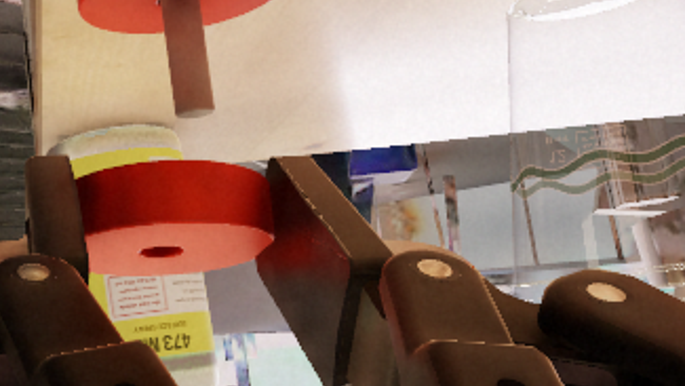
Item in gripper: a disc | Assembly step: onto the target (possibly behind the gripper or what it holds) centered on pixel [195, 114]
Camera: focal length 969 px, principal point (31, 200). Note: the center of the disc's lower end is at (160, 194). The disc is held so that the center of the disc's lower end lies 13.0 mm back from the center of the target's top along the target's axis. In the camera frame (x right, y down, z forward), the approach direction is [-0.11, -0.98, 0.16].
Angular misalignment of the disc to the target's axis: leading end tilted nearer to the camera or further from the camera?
Further
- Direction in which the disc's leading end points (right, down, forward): [-0.03, -0.95, 0.30]
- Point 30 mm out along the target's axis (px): (219, 287)
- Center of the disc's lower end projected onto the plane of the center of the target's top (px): (150, 120)
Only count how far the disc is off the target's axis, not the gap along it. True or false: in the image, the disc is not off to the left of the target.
False
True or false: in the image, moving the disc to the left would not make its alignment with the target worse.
False
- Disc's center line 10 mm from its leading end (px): (164, 251)
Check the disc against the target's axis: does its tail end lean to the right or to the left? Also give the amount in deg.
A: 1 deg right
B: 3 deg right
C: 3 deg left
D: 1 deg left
C
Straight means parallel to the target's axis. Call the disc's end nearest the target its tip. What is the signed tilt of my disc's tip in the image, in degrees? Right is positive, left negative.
3°
